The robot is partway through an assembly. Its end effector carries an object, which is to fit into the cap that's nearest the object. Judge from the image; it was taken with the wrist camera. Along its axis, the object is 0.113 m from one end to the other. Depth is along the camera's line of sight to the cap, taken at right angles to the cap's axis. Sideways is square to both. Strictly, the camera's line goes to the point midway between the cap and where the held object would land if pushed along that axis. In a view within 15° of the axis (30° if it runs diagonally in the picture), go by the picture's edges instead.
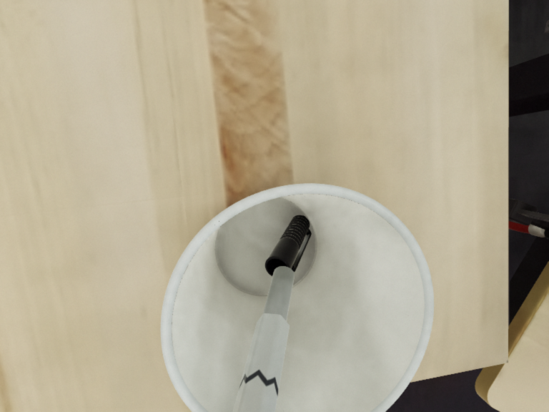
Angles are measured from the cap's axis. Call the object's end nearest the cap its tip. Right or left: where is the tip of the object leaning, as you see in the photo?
left
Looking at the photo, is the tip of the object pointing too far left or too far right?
It's pointing too far left.
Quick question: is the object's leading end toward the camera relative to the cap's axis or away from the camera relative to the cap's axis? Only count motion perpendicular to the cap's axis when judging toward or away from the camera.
Toward
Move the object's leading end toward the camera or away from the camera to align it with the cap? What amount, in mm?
9 mm away
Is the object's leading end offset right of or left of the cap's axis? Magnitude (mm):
4 mm right
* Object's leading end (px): (284, 274)
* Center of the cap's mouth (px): (277, 268)
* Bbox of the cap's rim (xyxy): [266, 258, 287, 277]
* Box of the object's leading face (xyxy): [273, 266, 294, 282]
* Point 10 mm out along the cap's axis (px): (270, 280)
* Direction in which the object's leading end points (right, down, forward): [0.17, -0.48, 0.86]
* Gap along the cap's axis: 13 mm
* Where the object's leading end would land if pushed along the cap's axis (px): (291, 258)
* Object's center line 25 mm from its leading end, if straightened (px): (264, 315)
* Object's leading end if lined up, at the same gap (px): (268, 284)
